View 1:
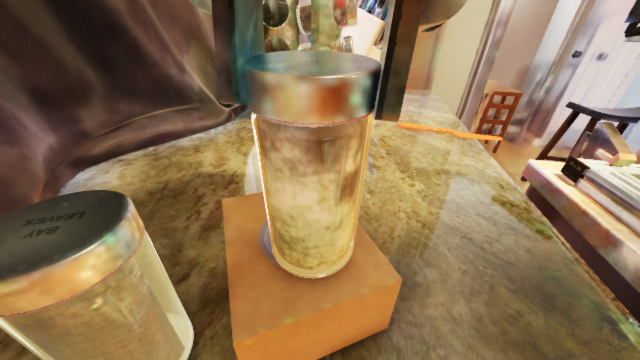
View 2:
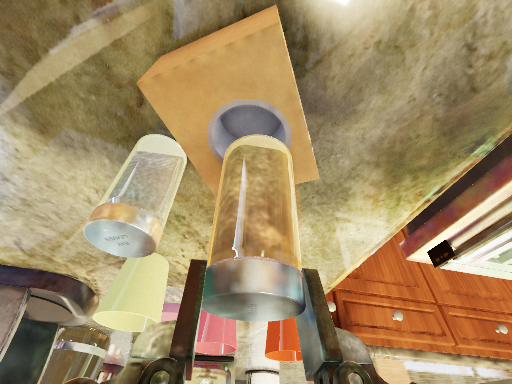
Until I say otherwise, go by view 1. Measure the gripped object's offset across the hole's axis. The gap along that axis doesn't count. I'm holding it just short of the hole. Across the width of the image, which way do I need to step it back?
To the left.

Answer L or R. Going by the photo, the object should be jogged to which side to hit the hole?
L

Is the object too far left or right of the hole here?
right

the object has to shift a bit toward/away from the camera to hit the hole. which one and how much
away, 13 mm

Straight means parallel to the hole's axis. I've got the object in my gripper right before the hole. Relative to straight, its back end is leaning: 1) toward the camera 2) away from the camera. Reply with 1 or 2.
1
